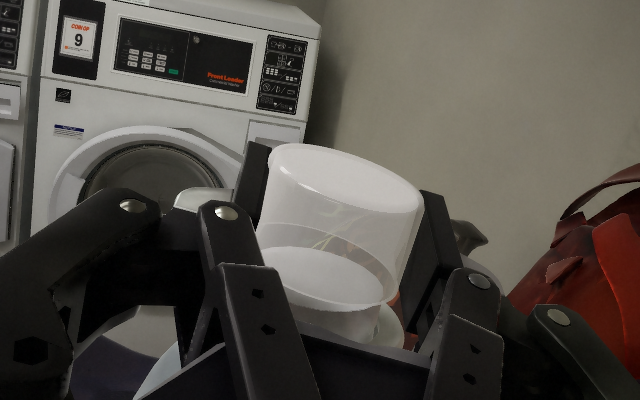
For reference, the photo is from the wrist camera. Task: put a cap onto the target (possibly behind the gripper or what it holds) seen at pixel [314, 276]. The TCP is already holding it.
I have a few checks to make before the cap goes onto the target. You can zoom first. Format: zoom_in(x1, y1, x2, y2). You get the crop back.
zoom_in(150, 120, 430, 400)
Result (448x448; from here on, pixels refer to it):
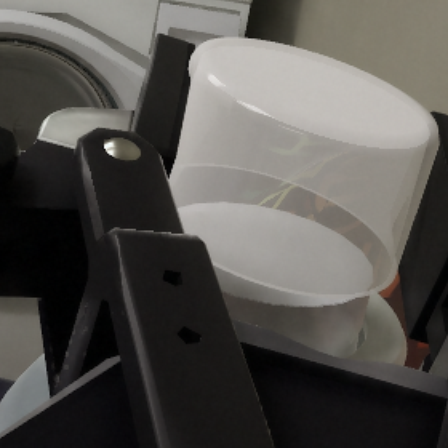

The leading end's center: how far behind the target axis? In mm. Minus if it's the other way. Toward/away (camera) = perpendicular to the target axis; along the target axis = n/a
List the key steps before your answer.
Leading end at (271, 226), target at (263, 249)
Gap along the axis ≈ 6.5 mm
Pushed straight on, it lands at (263, 259)
Its miss has a component of 9.4 px toward the viewer
Scale that way ≈ 2.38 px/mm
Offset = 9.4 / 2.38 = 3.9 mm
So: -3.9

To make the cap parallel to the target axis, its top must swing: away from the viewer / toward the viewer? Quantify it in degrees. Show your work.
If it were straight, the cap would be seen about 67° from end-on
It's seen about 67° from end-on
Its top leans 67 - 67 = 0°
So: 0 deg

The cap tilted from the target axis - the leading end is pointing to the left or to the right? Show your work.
Leading end at (271, 226)
20 mm back along its center line: (307, 121)
If it were straight, that would be at (295, 117)
The difference has a component of 12.3 px to the right
At about 6.01 px/mm, that's 12.3 / 6.01 = 2.0 mm
Its top leans asin(2.0 / 20) = 6° that way, so its leading end points to the left
So: left

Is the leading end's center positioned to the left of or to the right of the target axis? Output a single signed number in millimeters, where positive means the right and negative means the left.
0.5
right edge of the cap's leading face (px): (398, 267)
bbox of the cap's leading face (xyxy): [141, 165, 397, 298]
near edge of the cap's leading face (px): (258, 284)
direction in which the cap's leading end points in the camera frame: [-0.30, 0.90, 0.32]
